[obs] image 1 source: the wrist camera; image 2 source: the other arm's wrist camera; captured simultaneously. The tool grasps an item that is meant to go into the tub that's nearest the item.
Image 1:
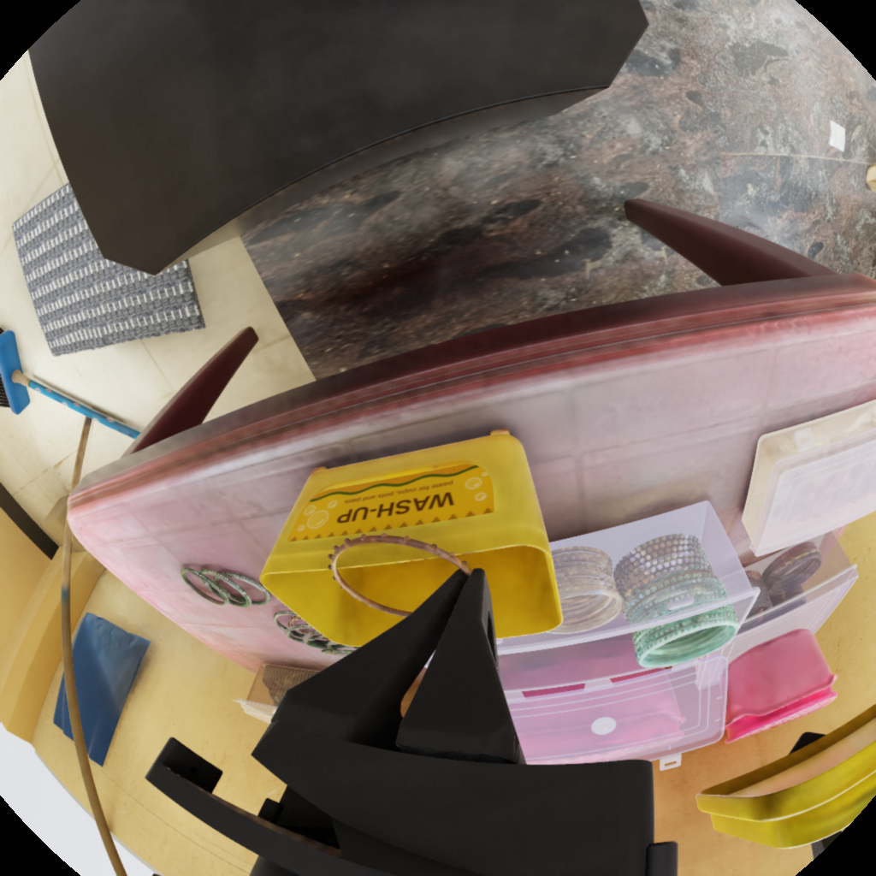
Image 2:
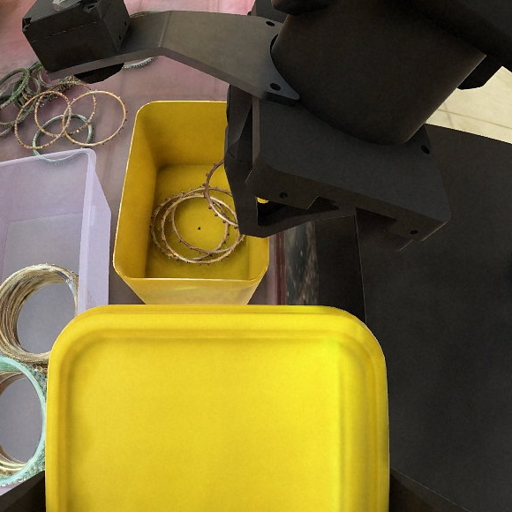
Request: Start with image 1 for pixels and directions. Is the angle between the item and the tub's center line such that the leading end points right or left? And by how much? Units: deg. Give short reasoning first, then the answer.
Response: Leading end at [404, 580]
10 mm back along its center line: [398, 603]
If it were straight, that would be at [401, 603]
The difference has a component of 2.9 px left
At about 2.84 px/mm, that's 2.9 / 2.84 = 1.0 mm
Its tail end leans asin(1.0 / 10) = 6° that way, so its leading end points right
=> 6° right
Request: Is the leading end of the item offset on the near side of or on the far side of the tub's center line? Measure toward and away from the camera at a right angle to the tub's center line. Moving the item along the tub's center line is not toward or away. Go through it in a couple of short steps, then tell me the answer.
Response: Image 1: leading end at [404, 580], tub at [414, 611]
Image 2: leading end at [254, 190], tub at [195, 179]
Let g be the gap along the axis, d the offset away from image 1's camera, and s the offset to the right in image 1
s ≈ -5.3 mm
In image 1 it looks -11.2 mm out along the axis: 0.9 g + 0.43 d + 0.01 s = -11.2
In image 2 it looks 32.3 mm across the axis (right is positive): -0.87 d - 0.5 s = 32.3
Solving: g = 3.9 mm, d = -34.1 mm
=> Near side
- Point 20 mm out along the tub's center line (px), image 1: [410, 652]
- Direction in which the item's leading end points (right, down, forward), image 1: [0.15, -0.61, 0.78]
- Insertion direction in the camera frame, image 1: [0.05, -0.62, 0.78]
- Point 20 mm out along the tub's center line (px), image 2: [194, 158]
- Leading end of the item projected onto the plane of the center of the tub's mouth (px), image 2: [253, 194]
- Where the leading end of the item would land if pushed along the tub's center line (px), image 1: [405, 571]
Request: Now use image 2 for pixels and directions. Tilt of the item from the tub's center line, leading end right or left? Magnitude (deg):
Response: 2° left
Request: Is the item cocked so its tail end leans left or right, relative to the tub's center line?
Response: Right
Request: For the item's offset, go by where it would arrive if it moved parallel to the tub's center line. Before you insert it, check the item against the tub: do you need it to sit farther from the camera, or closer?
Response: Farther
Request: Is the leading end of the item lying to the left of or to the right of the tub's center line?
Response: Right
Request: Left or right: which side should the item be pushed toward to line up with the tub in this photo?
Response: left
